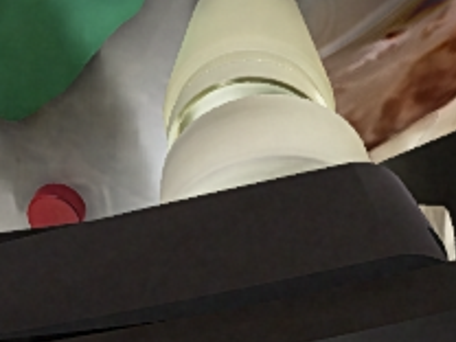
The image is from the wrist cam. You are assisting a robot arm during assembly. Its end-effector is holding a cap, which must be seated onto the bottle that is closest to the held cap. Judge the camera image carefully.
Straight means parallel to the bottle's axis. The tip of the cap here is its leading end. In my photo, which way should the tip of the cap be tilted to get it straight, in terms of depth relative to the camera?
Away from the camera

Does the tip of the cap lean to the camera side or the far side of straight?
It leans to the camera side, by 7.0°.

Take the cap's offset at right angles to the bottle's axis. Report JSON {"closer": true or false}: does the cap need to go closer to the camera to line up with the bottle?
{"closer": false}

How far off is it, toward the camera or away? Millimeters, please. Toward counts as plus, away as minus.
+2 mm
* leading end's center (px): (266, 186)
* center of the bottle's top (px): (250, 156)
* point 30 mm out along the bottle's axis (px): (253, 214)
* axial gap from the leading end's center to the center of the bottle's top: 21 mm
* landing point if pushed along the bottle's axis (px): (263, 148)
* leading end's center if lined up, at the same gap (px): (252, 194)
